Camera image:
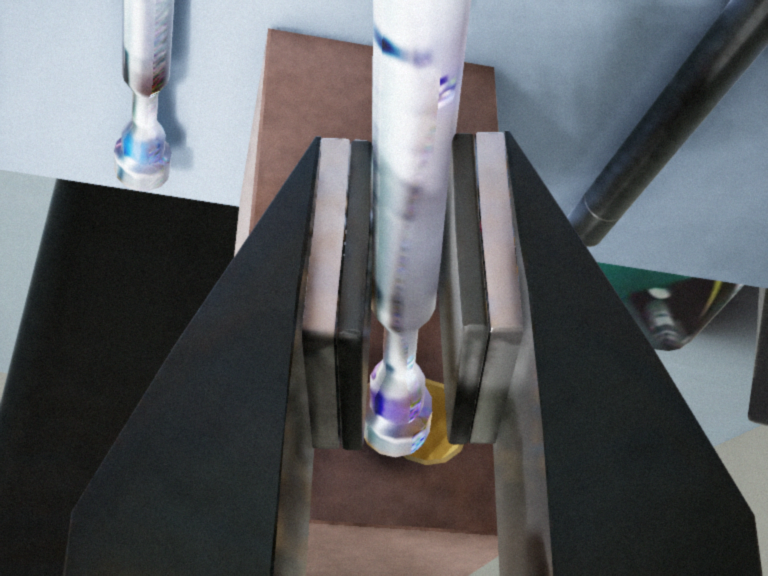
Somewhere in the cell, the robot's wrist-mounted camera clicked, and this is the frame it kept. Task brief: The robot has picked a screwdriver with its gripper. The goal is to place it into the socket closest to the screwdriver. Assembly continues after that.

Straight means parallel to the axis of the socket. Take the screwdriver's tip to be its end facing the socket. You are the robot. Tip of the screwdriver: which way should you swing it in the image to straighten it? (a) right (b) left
b
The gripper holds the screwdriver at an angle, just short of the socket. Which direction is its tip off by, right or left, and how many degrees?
Right, 12.4 degrees
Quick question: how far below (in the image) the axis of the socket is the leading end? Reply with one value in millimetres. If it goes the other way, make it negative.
+2.7
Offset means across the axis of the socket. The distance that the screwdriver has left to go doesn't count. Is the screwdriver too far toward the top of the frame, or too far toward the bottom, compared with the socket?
Too far toward the bottom
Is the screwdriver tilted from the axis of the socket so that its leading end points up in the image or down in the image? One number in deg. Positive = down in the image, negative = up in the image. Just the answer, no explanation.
+4.5
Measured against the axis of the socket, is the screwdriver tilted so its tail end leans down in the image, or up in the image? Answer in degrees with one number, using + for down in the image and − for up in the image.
-4.5
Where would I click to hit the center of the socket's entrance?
[425, 420]
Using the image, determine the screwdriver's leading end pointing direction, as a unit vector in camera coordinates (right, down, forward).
[-0.01, 0.55, 0.83]
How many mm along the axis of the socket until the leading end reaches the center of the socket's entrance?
4.2 mm
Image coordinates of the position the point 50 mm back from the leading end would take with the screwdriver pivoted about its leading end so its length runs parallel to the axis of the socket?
[510, 258]
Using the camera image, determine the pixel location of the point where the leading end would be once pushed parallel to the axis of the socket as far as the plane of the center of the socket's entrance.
[388, 433]
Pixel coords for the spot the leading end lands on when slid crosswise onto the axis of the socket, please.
[432, 410]
